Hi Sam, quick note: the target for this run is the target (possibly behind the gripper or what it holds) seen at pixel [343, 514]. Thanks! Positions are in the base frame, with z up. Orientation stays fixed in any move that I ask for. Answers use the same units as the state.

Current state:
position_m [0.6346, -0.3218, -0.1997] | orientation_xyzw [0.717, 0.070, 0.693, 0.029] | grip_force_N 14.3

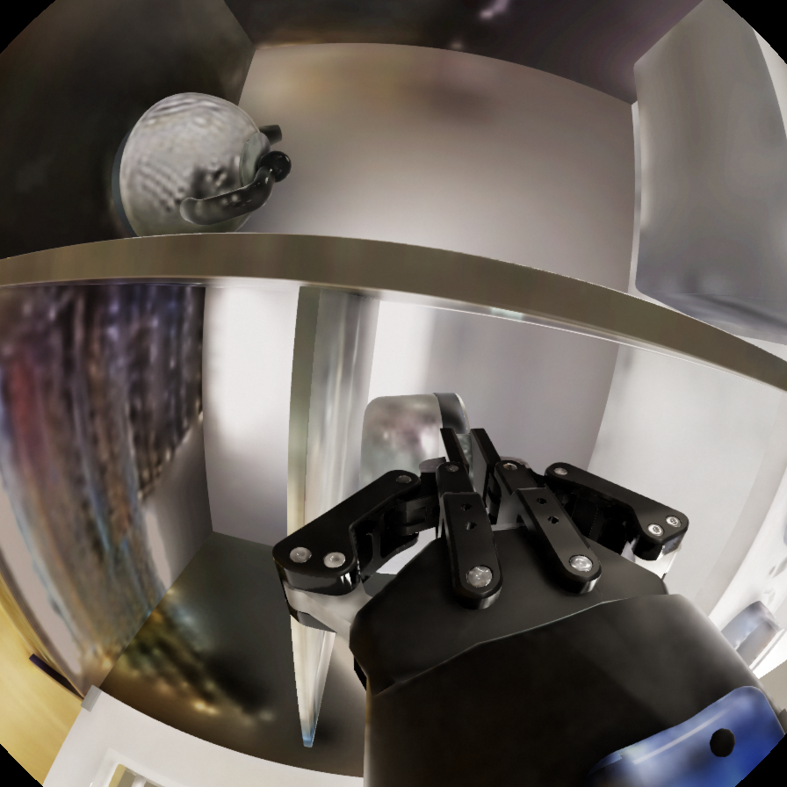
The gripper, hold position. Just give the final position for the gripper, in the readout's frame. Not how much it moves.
[0.6346, -0.3218, -0.1997]
